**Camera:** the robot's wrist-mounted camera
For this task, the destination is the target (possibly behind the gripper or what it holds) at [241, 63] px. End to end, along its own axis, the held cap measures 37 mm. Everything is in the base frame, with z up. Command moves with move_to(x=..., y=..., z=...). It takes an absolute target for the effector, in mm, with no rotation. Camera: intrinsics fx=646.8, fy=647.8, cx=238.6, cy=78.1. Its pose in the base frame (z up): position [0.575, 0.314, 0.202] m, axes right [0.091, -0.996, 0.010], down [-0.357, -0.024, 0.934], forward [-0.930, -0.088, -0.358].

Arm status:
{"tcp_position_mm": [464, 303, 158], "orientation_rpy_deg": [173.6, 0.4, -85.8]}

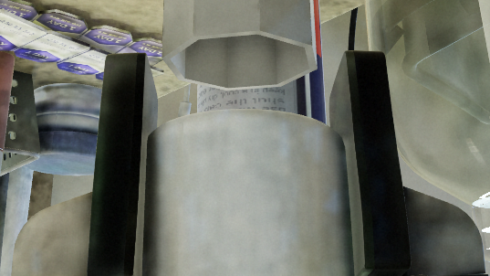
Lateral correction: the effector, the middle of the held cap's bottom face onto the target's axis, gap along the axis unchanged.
move_to(x=462, y=303, z=158)

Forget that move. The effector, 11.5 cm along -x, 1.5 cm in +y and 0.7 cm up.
move_to(x=349, y=318, z=165)
